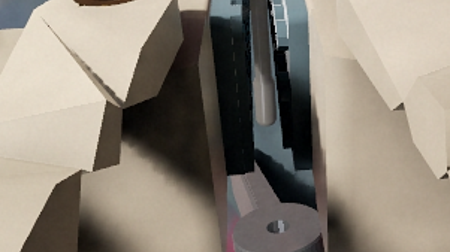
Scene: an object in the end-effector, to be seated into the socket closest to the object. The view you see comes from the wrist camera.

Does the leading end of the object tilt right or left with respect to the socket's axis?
left
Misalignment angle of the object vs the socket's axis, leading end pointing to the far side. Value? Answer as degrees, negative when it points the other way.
+5.3
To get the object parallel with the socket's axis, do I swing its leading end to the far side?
no
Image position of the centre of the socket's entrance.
[278, 226]
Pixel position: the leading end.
[266, 122]
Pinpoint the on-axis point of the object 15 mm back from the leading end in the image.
[261, 53]
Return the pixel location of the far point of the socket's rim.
[277, 220]
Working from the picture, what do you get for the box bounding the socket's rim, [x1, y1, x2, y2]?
[266, 220, 289, 233]
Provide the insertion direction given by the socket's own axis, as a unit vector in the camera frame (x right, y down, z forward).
[0.12, 0.97, 0.20]
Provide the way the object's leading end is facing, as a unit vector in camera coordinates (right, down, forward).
[0.06, 0.96, 0.28]
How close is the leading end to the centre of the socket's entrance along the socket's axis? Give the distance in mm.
23.7 mm
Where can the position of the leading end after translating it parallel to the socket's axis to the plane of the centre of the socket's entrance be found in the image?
[280, 226]
